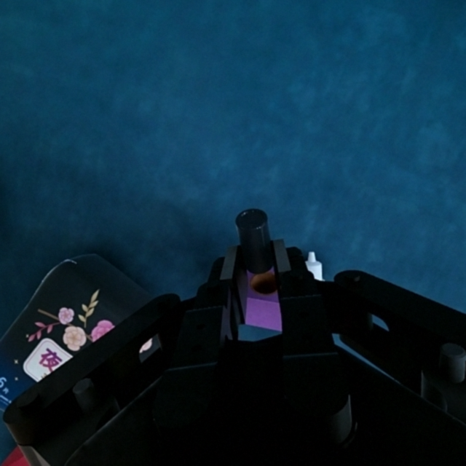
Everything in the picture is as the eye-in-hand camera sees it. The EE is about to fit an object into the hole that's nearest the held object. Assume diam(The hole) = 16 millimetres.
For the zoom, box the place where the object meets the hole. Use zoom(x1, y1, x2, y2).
zoom(190, 180, 330, 320)
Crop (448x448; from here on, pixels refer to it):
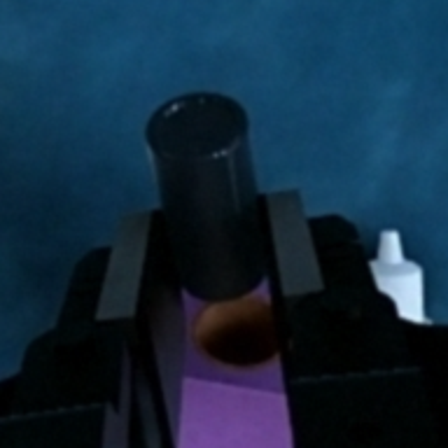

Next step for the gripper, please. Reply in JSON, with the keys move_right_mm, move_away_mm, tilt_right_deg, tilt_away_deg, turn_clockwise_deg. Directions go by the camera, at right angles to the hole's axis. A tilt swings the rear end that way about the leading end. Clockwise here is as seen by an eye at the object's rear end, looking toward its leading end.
{"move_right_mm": 3.4, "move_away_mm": 3.1, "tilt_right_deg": 6, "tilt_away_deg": 4, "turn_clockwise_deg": 0}
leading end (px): (221, 266)
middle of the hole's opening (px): (241, 330)
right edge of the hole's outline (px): (287, 330)
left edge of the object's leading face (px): (175, 269)
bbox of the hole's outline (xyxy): [196, 297, 287, 365]
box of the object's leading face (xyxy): [175, 232, 268, 303]
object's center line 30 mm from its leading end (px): (197, 131)
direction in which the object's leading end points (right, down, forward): [0.17, 0.72, 0.67]
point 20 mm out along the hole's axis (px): (242, 249)
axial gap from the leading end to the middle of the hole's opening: 19 mm
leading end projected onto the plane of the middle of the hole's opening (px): (222, 343)
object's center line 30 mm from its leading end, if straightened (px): (220, 121)
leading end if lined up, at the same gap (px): (242, 253)
